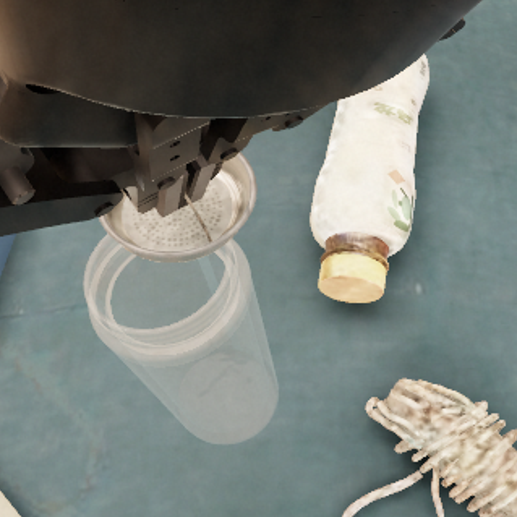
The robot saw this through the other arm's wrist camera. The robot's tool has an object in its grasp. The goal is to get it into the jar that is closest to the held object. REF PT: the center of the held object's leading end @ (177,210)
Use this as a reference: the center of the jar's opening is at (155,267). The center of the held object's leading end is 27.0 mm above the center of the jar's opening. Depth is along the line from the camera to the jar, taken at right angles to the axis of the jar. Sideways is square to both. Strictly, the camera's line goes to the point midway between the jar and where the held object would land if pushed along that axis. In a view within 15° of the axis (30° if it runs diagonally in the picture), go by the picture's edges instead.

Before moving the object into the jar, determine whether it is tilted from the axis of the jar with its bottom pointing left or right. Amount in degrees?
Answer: left, 8°
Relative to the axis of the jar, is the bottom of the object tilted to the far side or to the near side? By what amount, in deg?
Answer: far side, 8°
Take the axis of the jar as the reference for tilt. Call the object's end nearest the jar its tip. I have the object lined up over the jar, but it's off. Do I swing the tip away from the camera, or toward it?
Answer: Toward the camera.
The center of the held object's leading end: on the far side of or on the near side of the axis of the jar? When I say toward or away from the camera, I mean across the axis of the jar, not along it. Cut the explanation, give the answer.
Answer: far side
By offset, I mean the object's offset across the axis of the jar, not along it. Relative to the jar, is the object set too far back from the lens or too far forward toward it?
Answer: Too far back from the lens, 3 mm.
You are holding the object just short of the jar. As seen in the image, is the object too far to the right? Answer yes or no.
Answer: Yes
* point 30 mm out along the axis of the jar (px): (134,230)
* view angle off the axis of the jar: 31°
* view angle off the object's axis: 28°
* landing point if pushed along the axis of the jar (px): (191,244)
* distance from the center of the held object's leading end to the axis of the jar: 16 mm
